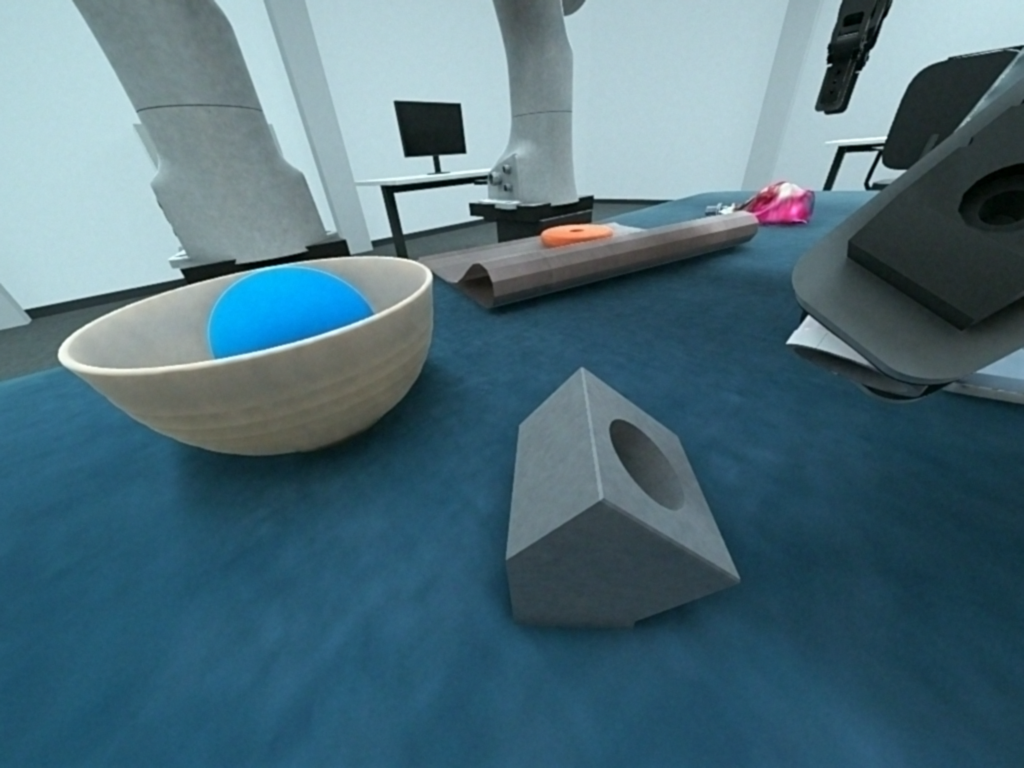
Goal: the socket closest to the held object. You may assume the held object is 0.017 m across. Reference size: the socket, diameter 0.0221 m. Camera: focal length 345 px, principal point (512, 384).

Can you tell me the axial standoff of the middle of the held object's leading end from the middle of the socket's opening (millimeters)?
36.0 mm

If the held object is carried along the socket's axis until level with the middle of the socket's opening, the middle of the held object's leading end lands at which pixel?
(659, 481)

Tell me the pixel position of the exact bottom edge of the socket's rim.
(681, 508)

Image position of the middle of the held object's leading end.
(845, 368)

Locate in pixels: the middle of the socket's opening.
(646, 461)

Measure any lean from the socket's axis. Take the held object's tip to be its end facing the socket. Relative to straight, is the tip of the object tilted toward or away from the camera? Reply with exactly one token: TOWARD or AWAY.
TOWARD

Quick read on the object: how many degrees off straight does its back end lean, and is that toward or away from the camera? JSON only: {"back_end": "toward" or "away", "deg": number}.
{"back_end": "away", "deg": 7}

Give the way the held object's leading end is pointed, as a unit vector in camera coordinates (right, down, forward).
[-0.44, 0.87, 0.23]

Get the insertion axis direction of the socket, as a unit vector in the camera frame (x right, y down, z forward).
[-0.59, 0.63, 0.50]

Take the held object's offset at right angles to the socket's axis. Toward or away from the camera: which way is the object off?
Toward the camera

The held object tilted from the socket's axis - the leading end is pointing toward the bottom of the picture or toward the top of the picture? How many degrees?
Down, 22°
